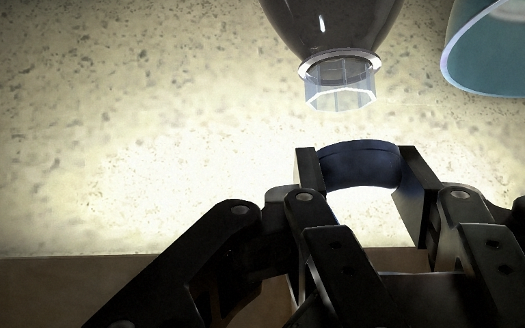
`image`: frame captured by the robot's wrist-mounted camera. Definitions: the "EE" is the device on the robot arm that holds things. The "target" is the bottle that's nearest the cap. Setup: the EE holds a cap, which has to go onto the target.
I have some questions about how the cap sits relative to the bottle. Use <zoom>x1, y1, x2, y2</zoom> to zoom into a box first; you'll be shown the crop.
<zoom>280, 40, 450, 210</zoom>
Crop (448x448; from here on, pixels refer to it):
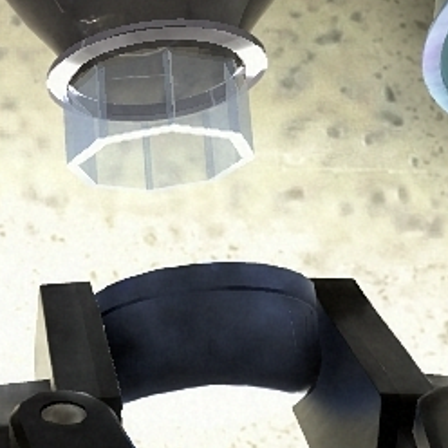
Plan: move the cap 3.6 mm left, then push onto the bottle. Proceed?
No. Swing the cap's tail end 4° to the far side, pivoting on its leading end. Then make that move, and push it straight on.
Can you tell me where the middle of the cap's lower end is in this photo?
[195, 301]
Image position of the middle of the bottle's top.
[160, 162]
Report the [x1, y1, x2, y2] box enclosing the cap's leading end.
[83, 260, 314, 335]
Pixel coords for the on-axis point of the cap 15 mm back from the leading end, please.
[206, 405]
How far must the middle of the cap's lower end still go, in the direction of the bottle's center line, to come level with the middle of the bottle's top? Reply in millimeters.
21.1 mm
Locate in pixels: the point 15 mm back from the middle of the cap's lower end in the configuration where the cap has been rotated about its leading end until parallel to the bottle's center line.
[203, 407]
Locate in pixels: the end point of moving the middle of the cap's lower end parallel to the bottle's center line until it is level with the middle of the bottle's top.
[185, 159]
